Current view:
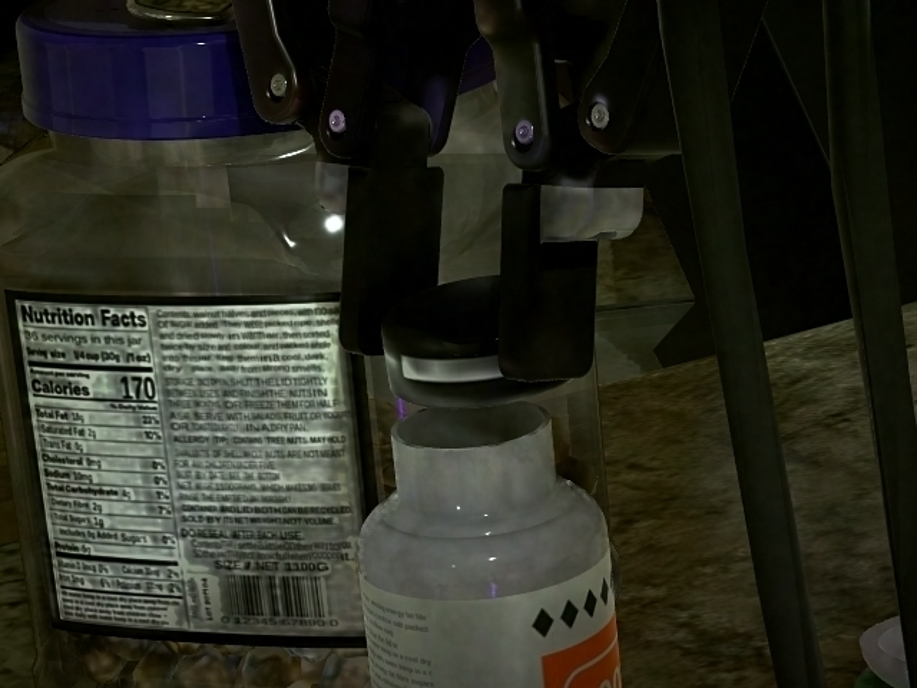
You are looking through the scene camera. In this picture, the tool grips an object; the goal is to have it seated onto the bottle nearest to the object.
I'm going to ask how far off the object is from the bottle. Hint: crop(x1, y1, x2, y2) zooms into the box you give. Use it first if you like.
crop(290, 150, 670, 530)
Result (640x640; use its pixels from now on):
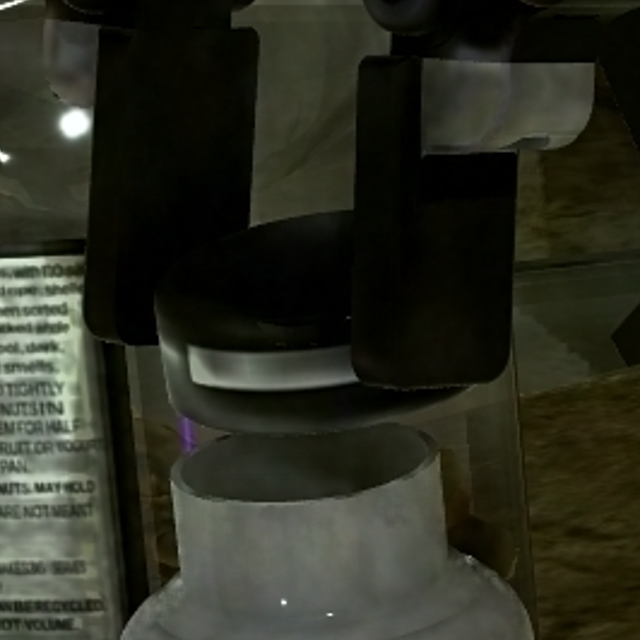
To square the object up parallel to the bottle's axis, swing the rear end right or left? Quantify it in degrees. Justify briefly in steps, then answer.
Lower end at (336, 375)
10 mm back along its center line: (324, 295)
If it were straight, that would be at (328, 294)
The difference has a component of 4.2 px left
At about 8.46 px/mm, that's 4.2 / 8.46 = 0.5 mm
Its rear end leans asin(0.5 / 10) = 3° that way, so its lower end points right
Answer: Right, 3°
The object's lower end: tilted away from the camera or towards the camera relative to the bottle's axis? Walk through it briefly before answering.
Lower end at (336, 375)
10 mm back along its center line: (324, 295)
If it were straight, that would be at (328, 294)
The difference has a component of 0.9 px towards the camera
At about 2.37 px/mm, that's 0.9 / 2.37 = 0.4 mm
Its rear end leans asin(0.4 / 10) = 2° that way, so its lower end points away from the camera
Answer: Away
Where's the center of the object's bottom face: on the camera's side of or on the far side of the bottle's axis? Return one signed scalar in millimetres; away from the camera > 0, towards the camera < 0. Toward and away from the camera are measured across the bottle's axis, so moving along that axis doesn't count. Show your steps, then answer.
Lower end at (336, 375), bottle at (304, 460)
Gap along the axis ≈ 6.9 mm
Pushed straight on, it lands at (341, 430)
Its miss has a component of 27.0 px away from the camera
Scale that way ≈ 2.61 px/mm
Offset = 27.0 / 2.61 = 10.3 mm
Answer: 10.3
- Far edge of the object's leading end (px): (329, 321)
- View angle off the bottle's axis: 72°
